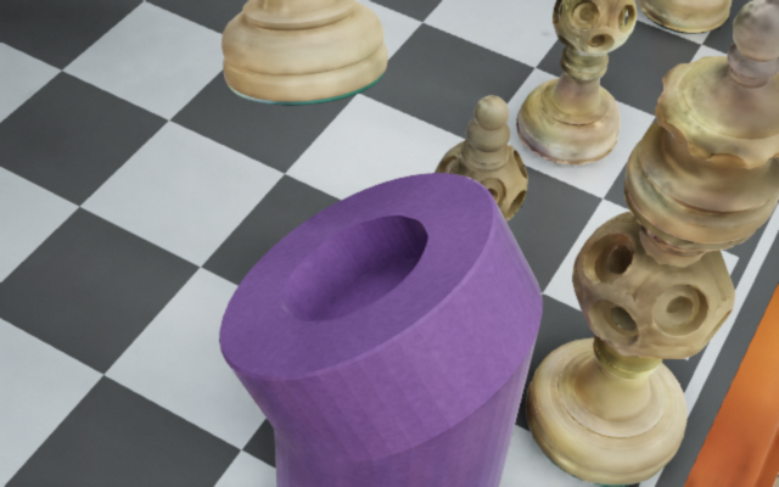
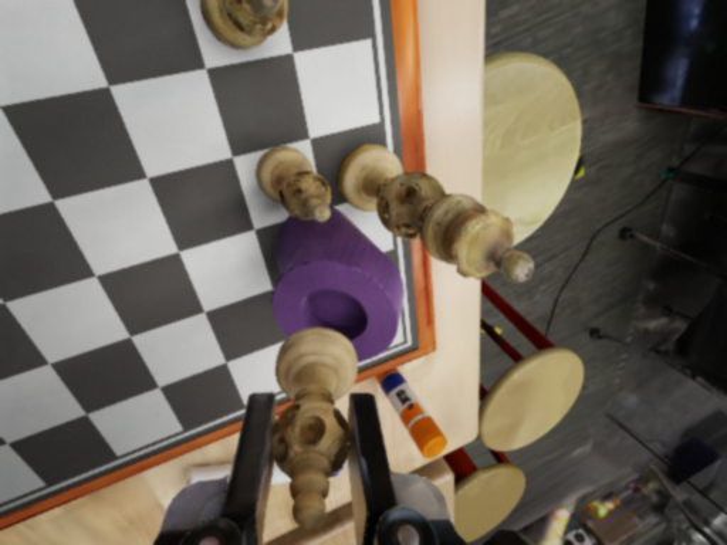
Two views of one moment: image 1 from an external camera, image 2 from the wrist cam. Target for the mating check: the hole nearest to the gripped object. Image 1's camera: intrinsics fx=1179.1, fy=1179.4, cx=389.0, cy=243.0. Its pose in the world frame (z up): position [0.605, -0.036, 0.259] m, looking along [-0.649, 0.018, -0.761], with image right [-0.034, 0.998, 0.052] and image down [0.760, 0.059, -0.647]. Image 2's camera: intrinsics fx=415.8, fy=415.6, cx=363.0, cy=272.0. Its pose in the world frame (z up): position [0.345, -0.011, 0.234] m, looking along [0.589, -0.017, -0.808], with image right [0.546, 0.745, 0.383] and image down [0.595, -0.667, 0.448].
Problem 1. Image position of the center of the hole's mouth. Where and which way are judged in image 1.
(352, 267)
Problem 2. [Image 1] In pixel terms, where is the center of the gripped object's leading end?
(307, 75)
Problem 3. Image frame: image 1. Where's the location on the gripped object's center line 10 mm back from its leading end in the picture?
(300, 21)
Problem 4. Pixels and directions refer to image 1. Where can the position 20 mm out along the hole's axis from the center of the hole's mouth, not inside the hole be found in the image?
(302, 184)
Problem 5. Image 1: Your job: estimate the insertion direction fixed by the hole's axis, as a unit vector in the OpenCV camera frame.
[0.45, 0.76, 0.47]
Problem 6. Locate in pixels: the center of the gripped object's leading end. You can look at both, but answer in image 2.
(317, 359)
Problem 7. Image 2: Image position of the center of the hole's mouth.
(333, 316)
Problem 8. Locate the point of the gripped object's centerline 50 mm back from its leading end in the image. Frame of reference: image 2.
(310, 459)
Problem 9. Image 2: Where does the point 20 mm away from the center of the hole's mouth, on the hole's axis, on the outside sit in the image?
(321, 346)
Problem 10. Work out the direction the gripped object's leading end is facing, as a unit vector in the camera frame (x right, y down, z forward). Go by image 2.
[-0.07, -0.31, 0.95]
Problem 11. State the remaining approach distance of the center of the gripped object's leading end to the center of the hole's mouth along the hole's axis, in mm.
36.9 mm
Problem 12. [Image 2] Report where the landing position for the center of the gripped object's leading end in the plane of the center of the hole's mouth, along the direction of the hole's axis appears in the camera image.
(341, 299)
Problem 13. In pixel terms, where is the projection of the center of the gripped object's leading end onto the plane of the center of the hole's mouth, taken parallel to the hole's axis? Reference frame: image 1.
(399, 233)
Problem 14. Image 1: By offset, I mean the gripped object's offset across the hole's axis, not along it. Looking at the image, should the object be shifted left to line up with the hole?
Yes
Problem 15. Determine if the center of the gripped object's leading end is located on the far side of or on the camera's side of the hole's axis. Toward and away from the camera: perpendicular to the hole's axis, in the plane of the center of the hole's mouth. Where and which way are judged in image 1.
far side
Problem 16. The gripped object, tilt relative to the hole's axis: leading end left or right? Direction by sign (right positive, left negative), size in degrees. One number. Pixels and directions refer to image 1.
-22
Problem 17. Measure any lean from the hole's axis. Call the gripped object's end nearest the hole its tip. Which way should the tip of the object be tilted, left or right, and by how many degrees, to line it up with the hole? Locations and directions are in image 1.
Right, 22 degrees
